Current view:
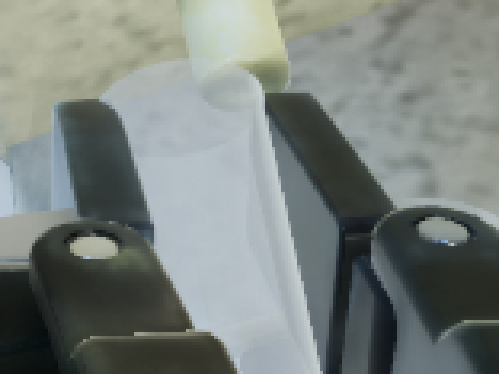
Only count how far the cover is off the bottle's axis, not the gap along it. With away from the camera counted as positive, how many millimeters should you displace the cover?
4.4 mm
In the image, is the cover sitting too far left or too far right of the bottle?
Left
